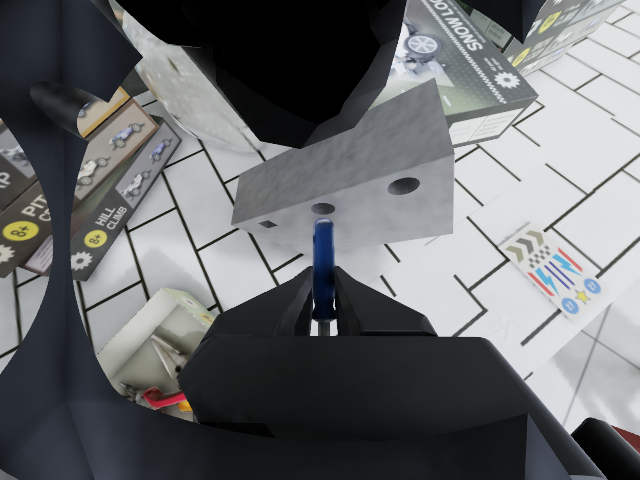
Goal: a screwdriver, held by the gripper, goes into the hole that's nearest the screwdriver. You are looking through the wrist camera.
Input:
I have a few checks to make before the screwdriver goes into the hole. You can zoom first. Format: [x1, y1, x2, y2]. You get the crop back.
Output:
[250, 190, 390, 330]
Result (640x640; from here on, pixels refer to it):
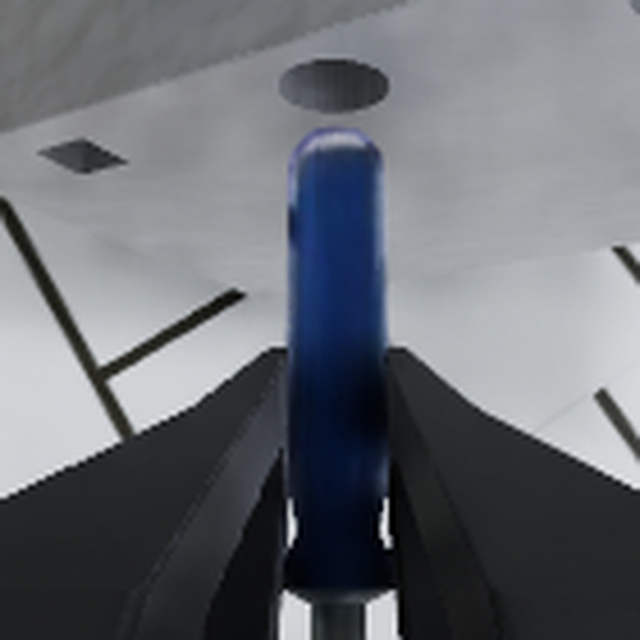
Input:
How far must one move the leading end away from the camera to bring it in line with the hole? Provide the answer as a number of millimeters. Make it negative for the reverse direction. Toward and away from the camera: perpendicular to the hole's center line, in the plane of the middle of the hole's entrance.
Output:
-9.1
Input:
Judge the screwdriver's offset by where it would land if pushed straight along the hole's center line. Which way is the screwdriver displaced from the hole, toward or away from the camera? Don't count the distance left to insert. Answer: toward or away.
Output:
away
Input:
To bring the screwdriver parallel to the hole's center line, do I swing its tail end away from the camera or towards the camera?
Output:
Away
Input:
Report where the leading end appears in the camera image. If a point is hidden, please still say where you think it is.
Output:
[336, 136]
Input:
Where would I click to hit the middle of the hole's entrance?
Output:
[333, 87]
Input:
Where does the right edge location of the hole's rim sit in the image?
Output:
[390, 87]
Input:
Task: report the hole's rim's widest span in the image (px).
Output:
112
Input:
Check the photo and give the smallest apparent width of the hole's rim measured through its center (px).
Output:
54
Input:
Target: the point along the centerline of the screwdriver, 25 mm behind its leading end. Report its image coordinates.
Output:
[336, 292]
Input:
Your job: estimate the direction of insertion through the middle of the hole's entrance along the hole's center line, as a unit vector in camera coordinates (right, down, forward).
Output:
[0.01, -0.94, 0.33]
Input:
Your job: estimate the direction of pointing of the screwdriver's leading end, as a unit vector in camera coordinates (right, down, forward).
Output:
[0.00, -0.92, 0.40]
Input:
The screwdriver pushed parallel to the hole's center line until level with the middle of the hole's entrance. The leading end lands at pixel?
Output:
[336, 116]
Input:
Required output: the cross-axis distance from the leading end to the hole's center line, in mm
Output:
9.2
